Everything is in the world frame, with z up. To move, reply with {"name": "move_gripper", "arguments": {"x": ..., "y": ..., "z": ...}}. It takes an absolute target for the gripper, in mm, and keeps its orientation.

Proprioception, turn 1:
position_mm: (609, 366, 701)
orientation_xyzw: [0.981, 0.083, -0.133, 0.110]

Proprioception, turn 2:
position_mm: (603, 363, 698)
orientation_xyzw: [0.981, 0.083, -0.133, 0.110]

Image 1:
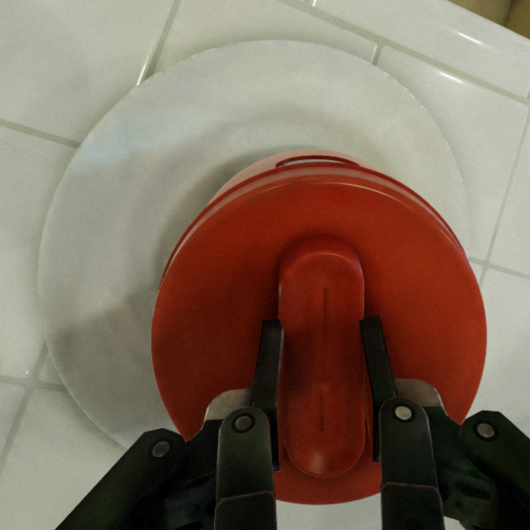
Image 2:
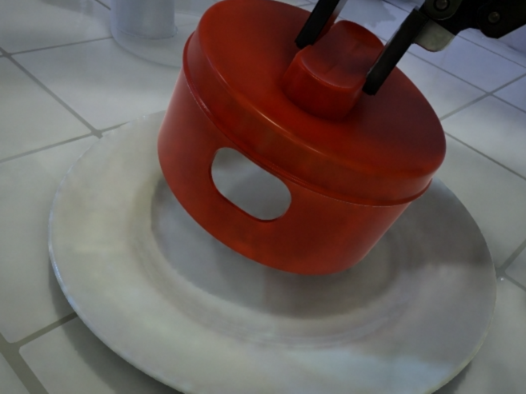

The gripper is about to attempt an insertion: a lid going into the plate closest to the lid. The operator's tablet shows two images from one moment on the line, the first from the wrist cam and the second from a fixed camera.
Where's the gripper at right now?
(603, 363, 698)
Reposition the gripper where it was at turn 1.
{"name": "move_gripper", "arguments": {"x": 609, "y": 366, "z": 701}}
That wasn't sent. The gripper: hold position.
{"name": "move_gripper", "arguments": {"x": 603, "y": 363, "z": 698}}
